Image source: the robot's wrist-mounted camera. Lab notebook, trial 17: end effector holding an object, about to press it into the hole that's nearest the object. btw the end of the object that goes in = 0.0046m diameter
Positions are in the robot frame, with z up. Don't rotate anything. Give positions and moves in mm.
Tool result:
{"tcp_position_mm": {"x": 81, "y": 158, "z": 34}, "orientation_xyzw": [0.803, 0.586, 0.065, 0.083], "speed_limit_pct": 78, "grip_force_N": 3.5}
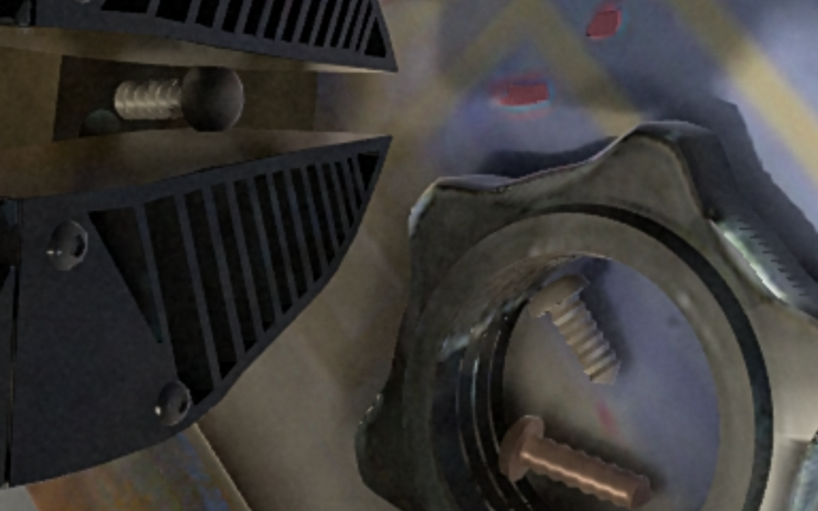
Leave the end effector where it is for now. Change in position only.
{"x": 0, "y": 0, "z": 0}
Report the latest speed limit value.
78%
